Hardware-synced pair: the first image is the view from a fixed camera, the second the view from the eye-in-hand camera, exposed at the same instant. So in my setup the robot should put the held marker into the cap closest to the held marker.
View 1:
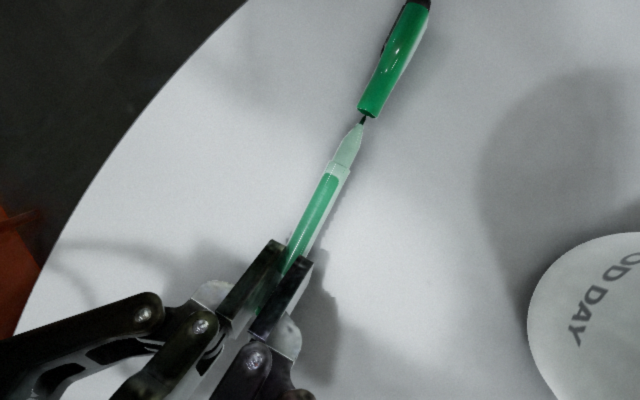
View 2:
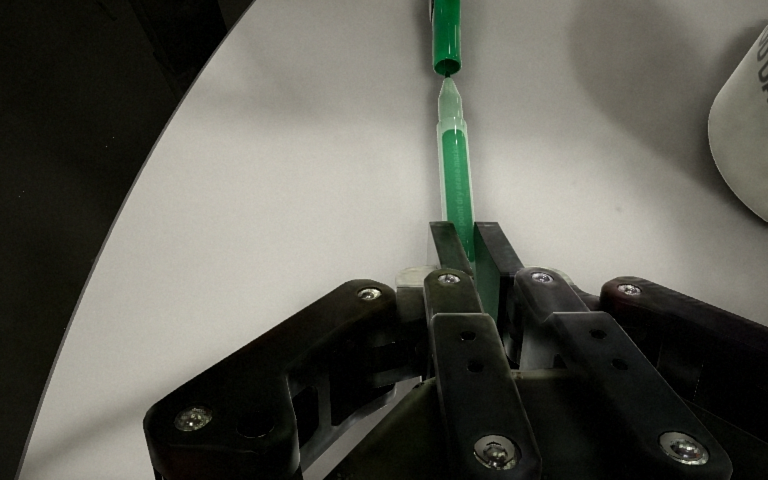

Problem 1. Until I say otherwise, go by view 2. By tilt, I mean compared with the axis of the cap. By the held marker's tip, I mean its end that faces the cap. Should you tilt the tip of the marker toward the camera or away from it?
toward
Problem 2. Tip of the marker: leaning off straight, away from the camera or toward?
Away
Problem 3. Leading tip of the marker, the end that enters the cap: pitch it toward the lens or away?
Toward the lens
